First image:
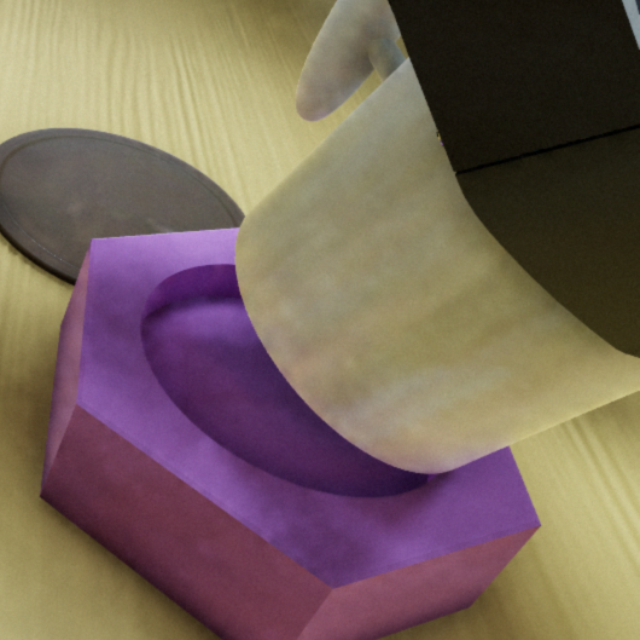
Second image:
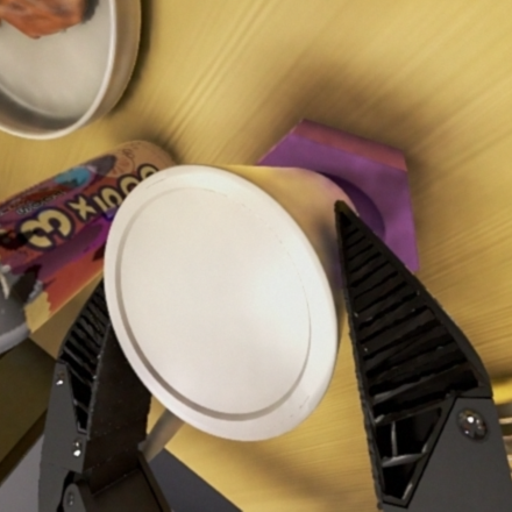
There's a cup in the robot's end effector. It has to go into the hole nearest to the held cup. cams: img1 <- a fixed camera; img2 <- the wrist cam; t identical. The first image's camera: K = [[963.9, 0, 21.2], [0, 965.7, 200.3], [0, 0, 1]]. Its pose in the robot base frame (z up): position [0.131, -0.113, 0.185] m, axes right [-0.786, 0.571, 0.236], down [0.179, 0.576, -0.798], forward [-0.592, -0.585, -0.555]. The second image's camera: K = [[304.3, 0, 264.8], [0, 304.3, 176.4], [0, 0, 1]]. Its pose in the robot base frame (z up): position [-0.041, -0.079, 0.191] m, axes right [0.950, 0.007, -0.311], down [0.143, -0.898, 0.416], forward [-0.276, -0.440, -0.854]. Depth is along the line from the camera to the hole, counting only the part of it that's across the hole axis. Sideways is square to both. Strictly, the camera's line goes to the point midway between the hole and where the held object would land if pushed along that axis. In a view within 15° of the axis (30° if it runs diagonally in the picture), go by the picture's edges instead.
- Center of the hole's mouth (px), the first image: (294, 366)
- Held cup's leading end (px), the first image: (356, 329)
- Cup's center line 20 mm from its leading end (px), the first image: (418, 286)
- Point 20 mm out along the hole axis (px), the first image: (327, 307)
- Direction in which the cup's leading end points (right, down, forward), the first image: [-0.51, 0.58, 0.64]
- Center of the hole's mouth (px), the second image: (316, 230)
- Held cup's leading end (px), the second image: (295, 232)
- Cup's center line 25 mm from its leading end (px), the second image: (279, 245)
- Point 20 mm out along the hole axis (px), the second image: (310, 250)
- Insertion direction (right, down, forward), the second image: [0.31, -0.42, 0.85]
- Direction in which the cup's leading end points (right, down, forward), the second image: [0.41, -0.08, 0.91]
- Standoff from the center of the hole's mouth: 13.3 mm
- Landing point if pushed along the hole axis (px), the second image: (300, 220)
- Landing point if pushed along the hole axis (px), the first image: (333, 366)
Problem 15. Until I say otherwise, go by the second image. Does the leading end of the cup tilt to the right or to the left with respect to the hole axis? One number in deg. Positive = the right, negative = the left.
+11
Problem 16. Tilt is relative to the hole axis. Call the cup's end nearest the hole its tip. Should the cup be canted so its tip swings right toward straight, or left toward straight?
Left
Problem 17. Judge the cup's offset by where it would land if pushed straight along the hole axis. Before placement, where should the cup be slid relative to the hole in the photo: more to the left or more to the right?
It should be slid more to the right.
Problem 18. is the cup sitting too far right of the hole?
no
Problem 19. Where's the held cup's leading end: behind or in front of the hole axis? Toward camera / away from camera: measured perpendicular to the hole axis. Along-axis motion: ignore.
In front
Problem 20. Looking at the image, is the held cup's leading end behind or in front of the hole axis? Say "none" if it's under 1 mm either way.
In front
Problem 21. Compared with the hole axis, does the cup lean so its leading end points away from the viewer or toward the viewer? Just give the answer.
Away
